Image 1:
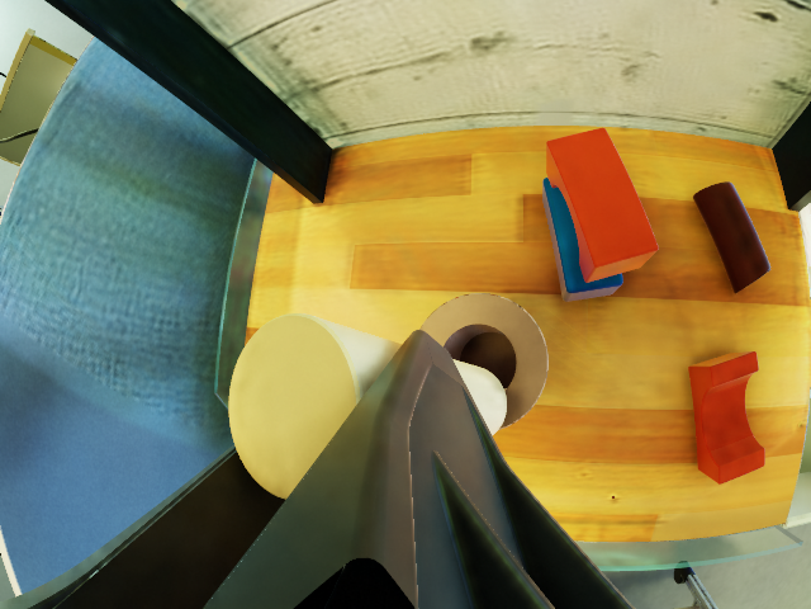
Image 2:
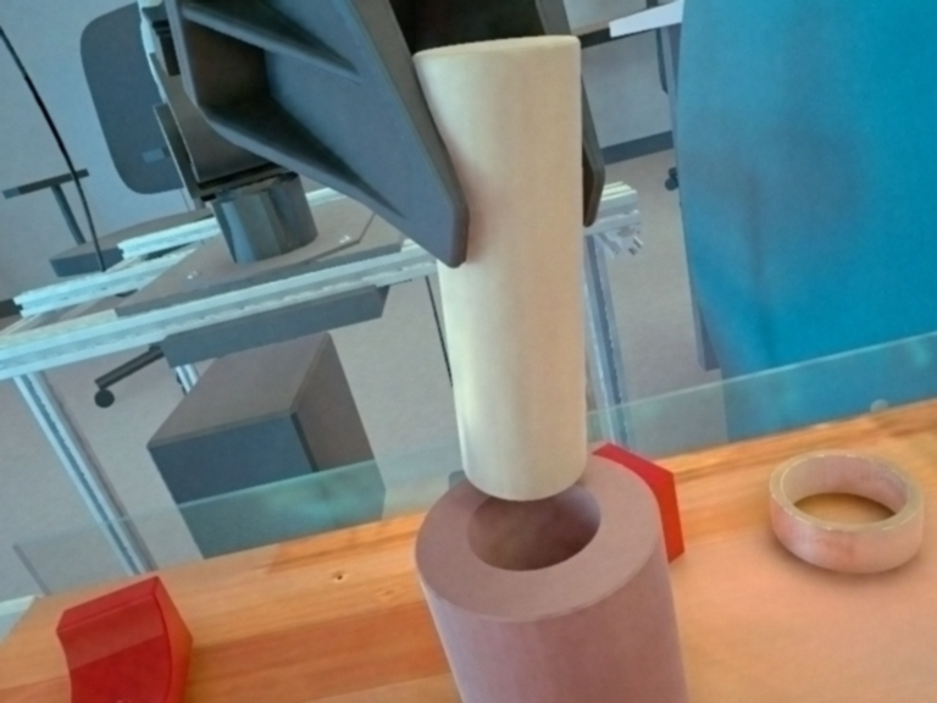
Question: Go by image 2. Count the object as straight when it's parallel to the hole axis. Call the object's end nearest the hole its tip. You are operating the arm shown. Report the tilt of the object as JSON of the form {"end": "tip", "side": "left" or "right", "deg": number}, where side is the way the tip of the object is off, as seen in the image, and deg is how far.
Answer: {"end": "tip", "side": "left", "deg": 8}
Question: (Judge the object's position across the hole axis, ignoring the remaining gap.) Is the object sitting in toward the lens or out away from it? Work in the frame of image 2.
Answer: out
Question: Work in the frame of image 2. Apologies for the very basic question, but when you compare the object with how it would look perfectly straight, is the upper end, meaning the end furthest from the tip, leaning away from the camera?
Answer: No
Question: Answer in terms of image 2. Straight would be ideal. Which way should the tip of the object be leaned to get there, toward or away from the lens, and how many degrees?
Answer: Toward the lens, 5°
